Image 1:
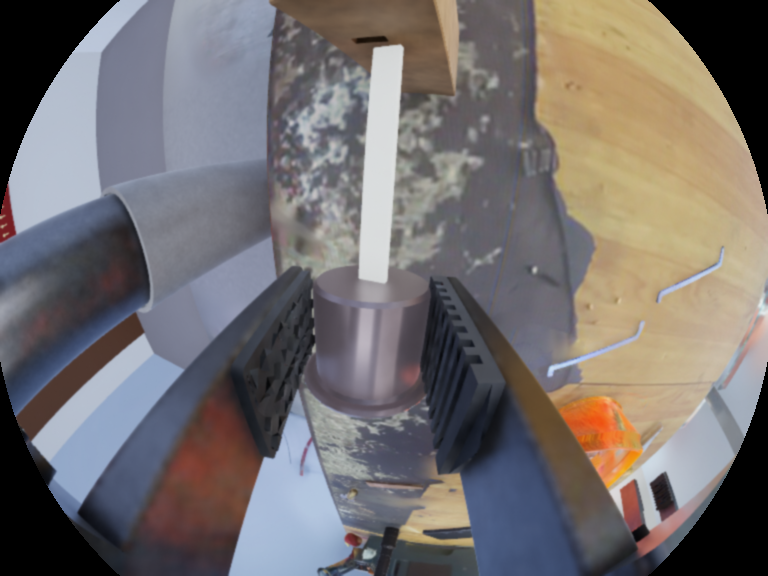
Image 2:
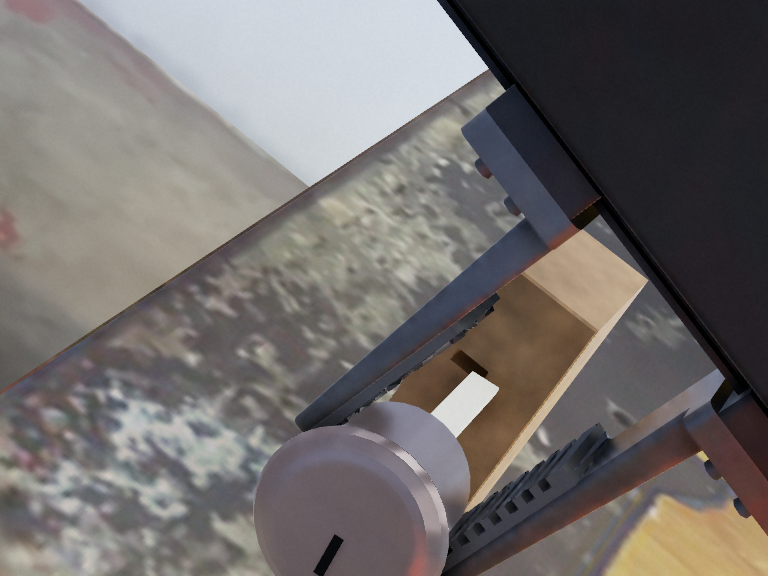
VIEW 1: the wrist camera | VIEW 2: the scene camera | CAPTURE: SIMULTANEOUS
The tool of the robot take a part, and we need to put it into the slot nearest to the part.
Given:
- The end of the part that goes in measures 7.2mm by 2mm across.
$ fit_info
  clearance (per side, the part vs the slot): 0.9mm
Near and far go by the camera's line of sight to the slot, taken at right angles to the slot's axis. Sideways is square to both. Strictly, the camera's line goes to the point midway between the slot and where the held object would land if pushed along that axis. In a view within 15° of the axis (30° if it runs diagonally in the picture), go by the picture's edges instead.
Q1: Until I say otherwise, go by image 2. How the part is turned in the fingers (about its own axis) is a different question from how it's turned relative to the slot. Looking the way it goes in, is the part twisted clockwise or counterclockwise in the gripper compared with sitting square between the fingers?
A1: It's twisted counterclockwise in the gripper.

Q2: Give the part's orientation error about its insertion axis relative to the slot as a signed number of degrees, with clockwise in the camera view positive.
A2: -6°

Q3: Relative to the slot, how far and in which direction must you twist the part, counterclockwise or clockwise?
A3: Twist it 6° clockwise.

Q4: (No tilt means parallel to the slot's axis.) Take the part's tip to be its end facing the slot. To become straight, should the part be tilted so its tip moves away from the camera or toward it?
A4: It should be tilted so its tip moves toward the camera.

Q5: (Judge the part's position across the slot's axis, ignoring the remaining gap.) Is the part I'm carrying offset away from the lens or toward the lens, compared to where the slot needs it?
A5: It's offset toward the lens.

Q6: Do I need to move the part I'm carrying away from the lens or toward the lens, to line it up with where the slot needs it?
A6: I need to move it away from the lens.

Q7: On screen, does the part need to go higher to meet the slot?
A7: Yes

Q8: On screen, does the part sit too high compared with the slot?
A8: No

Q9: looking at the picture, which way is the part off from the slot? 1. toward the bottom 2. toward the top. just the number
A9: 1
